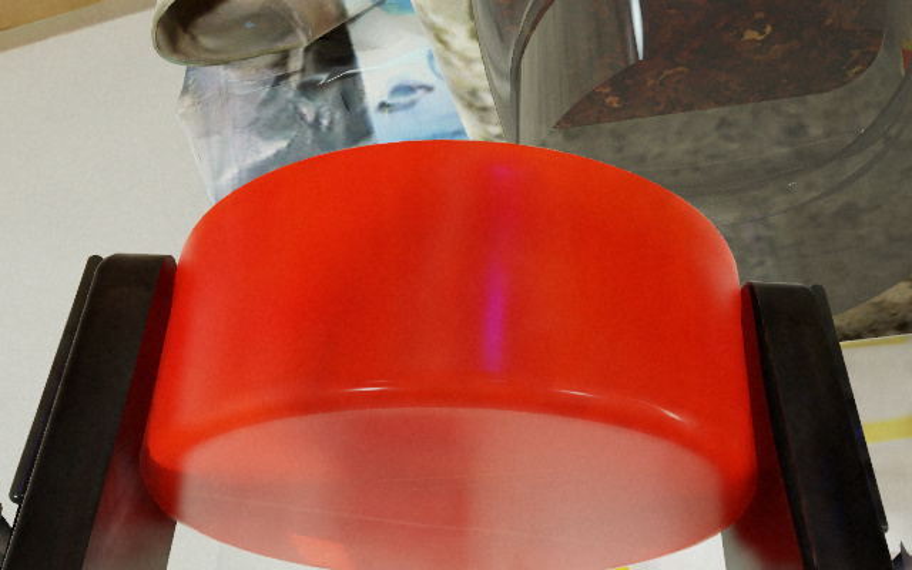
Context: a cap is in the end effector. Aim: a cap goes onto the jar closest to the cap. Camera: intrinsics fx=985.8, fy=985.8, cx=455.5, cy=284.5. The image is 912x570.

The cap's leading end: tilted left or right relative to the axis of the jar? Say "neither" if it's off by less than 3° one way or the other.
neither

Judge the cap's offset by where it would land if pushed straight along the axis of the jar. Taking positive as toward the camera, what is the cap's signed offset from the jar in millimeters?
+6 mm

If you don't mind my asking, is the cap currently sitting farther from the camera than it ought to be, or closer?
closer

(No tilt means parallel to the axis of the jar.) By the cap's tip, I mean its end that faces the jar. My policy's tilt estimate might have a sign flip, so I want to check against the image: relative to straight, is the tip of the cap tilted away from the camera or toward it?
The tip is tilted toward the camera.

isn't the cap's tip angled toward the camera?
yes

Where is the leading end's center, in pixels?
(456, 303)

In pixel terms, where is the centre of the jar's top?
(743, 210)

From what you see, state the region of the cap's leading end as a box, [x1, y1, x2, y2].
[180, 134, 737, 407]

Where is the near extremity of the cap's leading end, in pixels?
(391, 135)

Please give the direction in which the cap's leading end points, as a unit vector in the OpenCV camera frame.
[0.03, -0.87, 0.49]

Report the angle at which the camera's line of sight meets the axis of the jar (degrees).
49°

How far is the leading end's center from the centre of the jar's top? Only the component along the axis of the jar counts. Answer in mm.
14 mm

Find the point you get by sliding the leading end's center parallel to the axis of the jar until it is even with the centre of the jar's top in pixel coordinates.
(459, 206)
